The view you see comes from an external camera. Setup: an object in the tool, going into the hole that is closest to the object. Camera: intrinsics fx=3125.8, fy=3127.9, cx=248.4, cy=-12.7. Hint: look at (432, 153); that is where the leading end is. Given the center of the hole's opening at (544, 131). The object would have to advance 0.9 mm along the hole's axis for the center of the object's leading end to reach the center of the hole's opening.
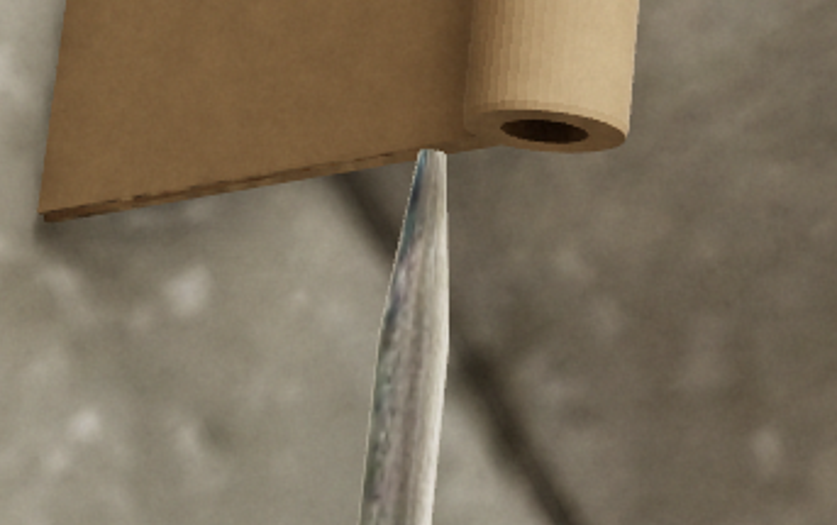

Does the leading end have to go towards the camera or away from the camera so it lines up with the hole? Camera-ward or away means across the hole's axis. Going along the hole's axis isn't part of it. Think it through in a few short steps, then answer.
Leading end at (432, 153), hole at (544, 131)
Gap along the axis ≈ 0.9 mm
Pushed straight in, it lands at (433, 141)
Its miss has a component of 21.0 px away from the camera
Scale that way ≈ 3.43 px/mm
Offset = 21.0 / 3.43 = 6.1 mm
Answer: Towards
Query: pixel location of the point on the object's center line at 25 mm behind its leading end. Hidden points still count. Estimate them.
(398, 489)
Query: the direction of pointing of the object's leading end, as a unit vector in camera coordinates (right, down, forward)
[0.12, -0.95, 0.30]
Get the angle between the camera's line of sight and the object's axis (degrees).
75°
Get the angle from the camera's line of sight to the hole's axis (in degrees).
75°
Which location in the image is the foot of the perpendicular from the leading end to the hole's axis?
(543, 143)
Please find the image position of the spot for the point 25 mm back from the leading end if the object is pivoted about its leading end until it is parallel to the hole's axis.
(398, 490)
